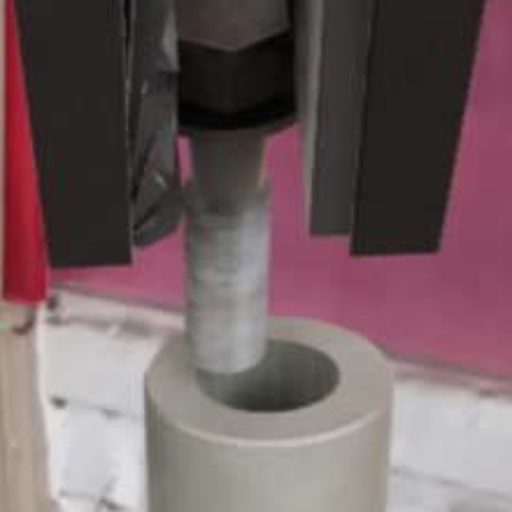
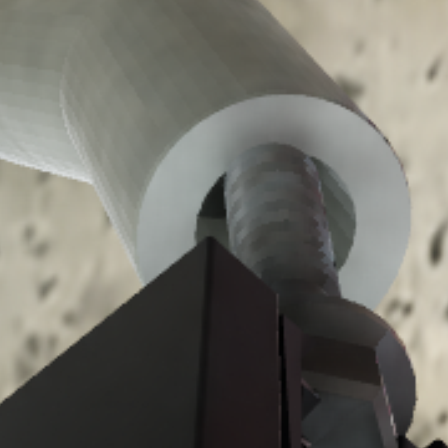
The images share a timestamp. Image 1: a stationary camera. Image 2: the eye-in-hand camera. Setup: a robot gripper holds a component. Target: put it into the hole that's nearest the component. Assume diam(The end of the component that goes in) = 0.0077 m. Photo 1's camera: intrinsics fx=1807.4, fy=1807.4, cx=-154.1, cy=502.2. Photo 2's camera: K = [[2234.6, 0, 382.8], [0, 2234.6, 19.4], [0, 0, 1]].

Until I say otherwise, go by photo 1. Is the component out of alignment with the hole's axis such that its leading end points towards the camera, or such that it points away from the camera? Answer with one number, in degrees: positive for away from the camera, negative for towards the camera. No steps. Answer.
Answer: +12.8
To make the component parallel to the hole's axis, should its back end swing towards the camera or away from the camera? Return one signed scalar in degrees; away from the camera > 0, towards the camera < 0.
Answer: +12.8
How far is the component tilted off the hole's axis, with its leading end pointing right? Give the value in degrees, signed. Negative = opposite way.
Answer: -0.7
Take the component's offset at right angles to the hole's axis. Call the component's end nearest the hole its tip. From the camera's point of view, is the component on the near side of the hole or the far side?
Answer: The far side.
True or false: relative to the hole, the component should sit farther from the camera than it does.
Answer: False
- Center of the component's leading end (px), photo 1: (225, 345)
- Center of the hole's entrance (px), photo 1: (267, 375)
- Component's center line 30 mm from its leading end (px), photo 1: (228, 86)
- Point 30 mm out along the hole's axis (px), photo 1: (270, 78)
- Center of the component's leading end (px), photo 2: (271, 185)
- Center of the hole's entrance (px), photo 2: (276, 229)
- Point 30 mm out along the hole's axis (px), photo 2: (375, 373)
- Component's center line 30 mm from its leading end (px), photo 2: (302, 391)
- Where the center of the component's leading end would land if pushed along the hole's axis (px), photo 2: (266, 178)
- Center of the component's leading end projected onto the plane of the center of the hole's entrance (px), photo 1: (225, 362)
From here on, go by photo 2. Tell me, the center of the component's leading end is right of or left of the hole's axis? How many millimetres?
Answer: Left, 1 mm
